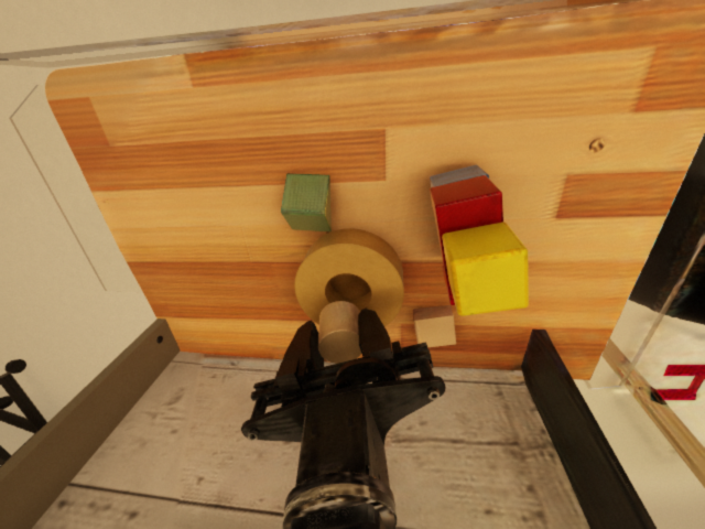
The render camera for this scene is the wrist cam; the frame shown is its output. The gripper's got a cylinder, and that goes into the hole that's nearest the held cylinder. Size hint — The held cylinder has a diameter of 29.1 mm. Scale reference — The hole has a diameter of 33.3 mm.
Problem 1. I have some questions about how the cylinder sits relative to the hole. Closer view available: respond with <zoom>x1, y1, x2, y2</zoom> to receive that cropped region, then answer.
<zoom>290, 270, 410, 390</zoom>
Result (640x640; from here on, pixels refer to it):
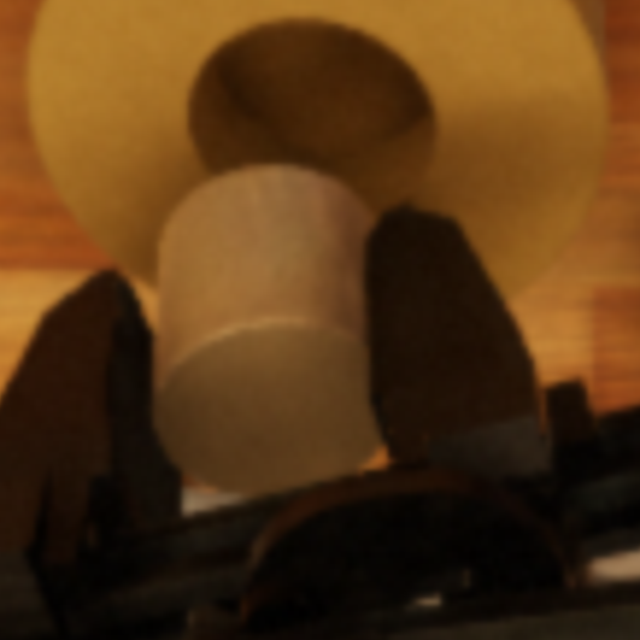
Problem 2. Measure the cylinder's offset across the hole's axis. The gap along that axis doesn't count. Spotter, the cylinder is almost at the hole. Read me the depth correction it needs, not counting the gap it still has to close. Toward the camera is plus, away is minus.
+14.9 mm
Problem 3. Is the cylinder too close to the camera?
No.
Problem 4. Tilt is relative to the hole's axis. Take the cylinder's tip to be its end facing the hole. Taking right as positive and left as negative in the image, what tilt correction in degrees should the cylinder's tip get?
10°
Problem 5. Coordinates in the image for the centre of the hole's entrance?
(311, 126)
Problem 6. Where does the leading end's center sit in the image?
(270, 249)
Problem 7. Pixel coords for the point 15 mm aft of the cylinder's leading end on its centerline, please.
(273, 330)
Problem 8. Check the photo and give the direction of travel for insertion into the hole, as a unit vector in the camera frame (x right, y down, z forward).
[0.12, -0.49, 0.86]
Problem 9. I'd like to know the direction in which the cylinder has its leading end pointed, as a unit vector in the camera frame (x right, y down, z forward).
[-0.06, -0.52, 0.85]
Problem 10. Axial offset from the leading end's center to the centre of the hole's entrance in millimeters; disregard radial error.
8.4 mm
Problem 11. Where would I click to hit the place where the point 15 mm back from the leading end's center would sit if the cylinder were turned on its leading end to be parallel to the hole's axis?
(251, 326)
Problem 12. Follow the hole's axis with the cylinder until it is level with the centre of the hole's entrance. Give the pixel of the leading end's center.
(280, 210)
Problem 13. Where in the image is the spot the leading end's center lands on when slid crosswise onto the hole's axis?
(302, 164)
